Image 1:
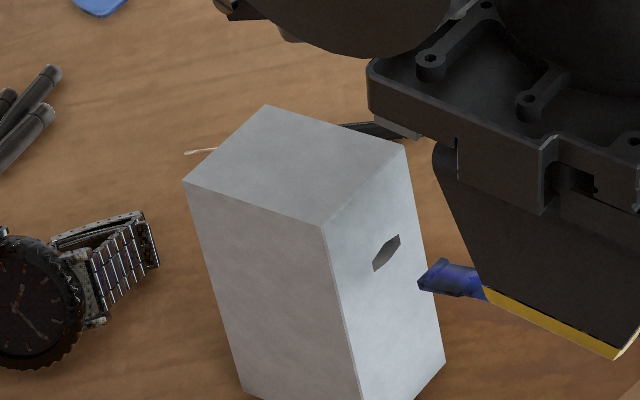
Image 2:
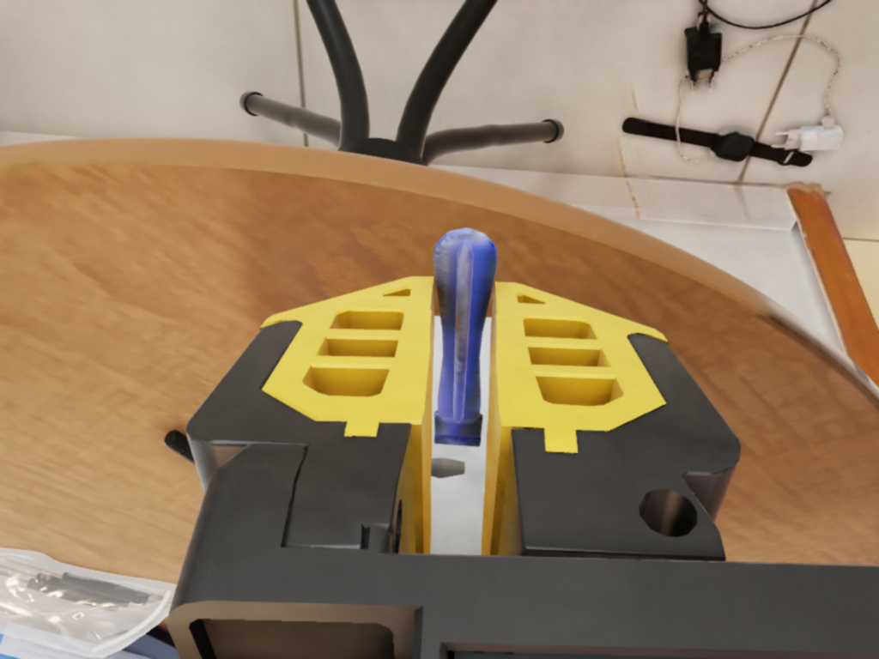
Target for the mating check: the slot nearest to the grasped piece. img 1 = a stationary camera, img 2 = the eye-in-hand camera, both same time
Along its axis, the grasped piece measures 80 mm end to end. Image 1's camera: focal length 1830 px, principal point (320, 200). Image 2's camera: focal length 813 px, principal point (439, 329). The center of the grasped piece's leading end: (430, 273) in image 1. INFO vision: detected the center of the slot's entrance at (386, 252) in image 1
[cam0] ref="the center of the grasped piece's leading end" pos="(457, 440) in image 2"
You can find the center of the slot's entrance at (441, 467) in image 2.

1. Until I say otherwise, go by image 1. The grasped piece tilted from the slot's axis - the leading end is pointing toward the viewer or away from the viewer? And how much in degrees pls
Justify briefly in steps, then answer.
Leading end at (430, 273)
10 mm back along its center line: (460, 279)
If it were straight, that would be at (462, 284)
The difference has a component of 2.5 px toward the viewer
At about 1.92 px/mm, that's 2.5 / 1.92 = 1.3 mm
Its back end leans asin(1.3 / 10) = 7° that way, so its leading end points away from the viewer
So: Away, 7°
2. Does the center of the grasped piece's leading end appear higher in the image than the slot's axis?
No
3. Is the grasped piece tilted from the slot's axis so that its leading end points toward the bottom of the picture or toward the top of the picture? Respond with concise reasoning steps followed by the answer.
Leading end at (430, 273)
10 mm back along its center line: (460, 279)
If it were straight, that would be at (462, 284)
The difference has a component of 3.5 px toward the top of the picture
At about 3.92 px/mm, that's 3.5 / 3.92 = 0.9 mm
Its back end leans asin(0.9 / 10) = 5° that way, so its leading end points toward the bottom of the picture
So: Down
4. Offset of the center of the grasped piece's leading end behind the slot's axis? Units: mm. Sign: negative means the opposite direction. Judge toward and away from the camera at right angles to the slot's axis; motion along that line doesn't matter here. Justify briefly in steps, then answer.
Image 1: leading end at (430, 273), slot at (386, 252)
Image 2: leading end at (457, 440), slot at (441, 467)
Let g be the gap along the axis, d the offset away from image 1's camera, and s the offset downward in image 1
s ≈ 1.5 mm
In image 1 it looks 12.4 mm out along the axis: 0.85 g + 0.52 d = 12.4
In image 2 it looks 4.2 mm across the axis (right is positive): -0.62 d + 0.78 s = 4.2
Solving: g = 17.6 mm, d = -4.9 mm
So: -4.9
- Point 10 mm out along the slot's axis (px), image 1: (417, 262)
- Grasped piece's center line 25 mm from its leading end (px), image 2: (459, 393)
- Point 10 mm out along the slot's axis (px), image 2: (440, 447)
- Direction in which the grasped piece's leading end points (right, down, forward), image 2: [0.00, 0.53, 0.85]
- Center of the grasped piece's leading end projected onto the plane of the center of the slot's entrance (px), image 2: (457, 477)
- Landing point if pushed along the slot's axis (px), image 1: (375, 254)
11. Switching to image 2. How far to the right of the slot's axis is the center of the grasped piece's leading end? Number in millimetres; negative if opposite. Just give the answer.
4.2
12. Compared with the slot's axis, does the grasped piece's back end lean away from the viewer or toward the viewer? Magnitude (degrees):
Toward, 9°
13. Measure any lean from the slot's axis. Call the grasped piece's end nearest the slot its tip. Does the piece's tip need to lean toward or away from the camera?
It needs to lean toward the camera.
